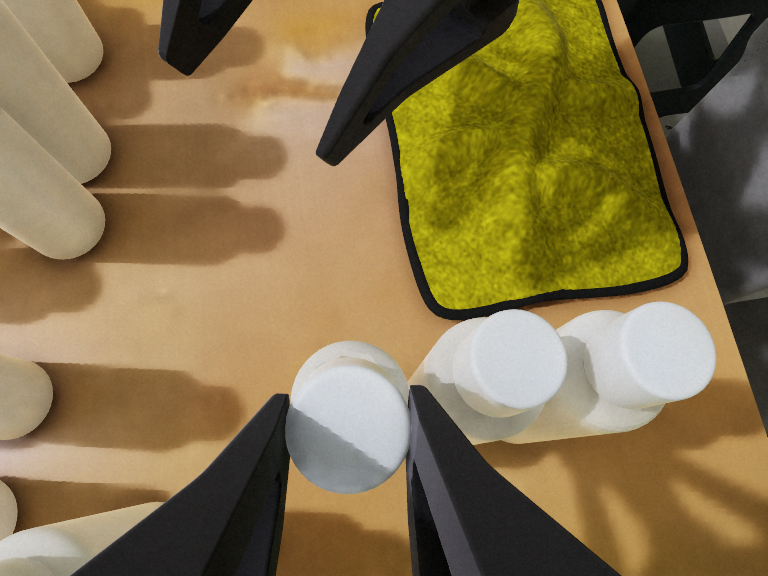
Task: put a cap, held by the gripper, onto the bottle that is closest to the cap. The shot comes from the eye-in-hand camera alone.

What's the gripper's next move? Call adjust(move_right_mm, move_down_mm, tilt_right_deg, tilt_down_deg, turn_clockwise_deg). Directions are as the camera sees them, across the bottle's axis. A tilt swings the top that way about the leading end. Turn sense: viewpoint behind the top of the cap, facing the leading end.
adjust(-0.2, -6.2, 0, -13, 0)
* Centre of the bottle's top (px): (349, 388)
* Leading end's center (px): (349, 411)
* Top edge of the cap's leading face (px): (350, 357)
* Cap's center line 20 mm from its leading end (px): (348, 427)
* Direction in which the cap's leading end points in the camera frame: [-0.05, 0.06, 1.00]
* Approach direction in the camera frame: [-0.05, 0.28, 0.96]
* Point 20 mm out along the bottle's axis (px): (348, 378)
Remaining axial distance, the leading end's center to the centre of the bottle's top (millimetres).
Can't tell exactly when looking along the axis: probably 0 to 13 mm. A side view would settle it.
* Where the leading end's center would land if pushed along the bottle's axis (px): (350, 413)
